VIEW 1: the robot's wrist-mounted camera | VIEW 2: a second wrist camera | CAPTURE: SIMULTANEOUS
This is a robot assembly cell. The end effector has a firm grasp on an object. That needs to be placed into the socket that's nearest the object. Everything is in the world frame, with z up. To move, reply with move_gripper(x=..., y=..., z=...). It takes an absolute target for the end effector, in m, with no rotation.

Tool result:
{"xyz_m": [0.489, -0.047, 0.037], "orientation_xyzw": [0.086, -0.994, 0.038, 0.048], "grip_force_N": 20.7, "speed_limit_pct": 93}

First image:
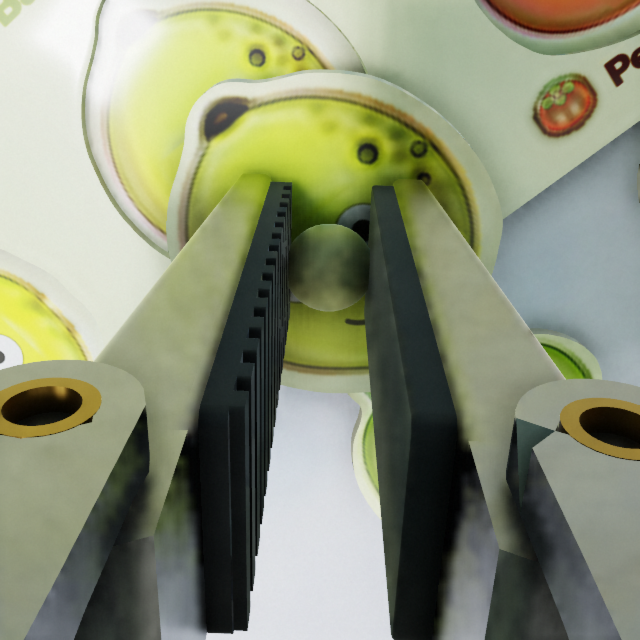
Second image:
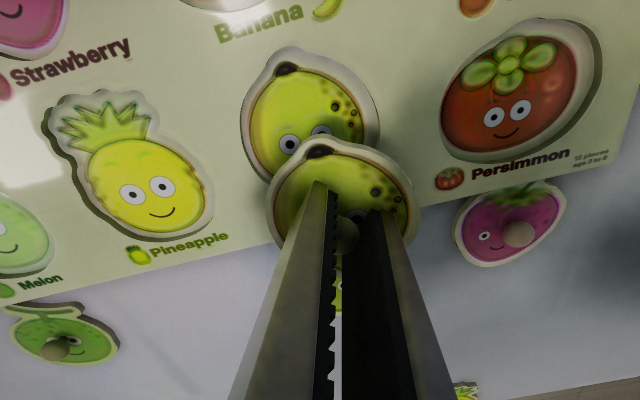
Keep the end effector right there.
move_gripper(x=0.489, y=-0.047, z=0.037)
